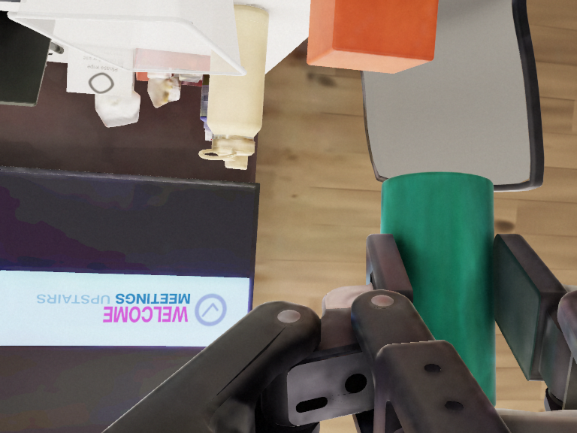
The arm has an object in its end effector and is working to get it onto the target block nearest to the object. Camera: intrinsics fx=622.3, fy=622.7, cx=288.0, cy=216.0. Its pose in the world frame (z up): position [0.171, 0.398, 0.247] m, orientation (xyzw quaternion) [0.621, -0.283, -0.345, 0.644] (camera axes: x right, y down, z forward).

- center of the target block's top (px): [366, 63]
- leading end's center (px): [436, 182]
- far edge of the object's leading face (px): [433, 193]
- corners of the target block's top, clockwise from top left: [305, 65], [331, 49], [434, 60], [395, 75]
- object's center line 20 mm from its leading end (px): [436, 253]
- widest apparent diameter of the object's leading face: 112 px
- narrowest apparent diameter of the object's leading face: 23 px
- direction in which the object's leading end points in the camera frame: [0.04, -0.99, 0.16]
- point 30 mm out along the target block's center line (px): [359, 164]
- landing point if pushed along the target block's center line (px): [446, 61]
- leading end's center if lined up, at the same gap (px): [358, 177]
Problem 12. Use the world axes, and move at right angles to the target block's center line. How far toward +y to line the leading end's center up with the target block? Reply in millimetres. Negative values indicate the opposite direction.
+9.6
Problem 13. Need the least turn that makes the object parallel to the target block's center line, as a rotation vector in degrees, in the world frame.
[7, -11, 0]
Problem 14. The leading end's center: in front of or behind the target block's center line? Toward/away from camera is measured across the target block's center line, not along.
in front
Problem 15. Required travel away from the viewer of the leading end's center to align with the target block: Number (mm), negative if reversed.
+7.8
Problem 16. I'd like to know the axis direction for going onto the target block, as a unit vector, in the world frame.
[0.00, 0.00, -1.00]
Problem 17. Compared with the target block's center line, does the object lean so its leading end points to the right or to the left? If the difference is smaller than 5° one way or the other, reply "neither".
neither
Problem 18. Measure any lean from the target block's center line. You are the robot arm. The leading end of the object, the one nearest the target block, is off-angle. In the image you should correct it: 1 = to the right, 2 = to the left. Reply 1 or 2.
1
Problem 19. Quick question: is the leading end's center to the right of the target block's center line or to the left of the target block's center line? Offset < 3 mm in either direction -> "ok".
right
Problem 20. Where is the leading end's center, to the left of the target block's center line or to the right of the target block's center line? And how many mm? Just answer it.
right, 22.5 mm
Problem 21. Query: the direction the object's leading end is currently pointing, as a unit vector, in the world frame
[-0.19, -0.12, -0.97]
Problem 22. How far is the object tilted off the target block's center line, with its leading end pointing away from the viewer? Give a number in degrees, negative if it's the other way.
+13
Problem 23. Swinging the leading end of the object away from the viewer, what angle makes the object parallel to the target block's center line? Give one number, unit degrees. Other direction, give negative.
-13
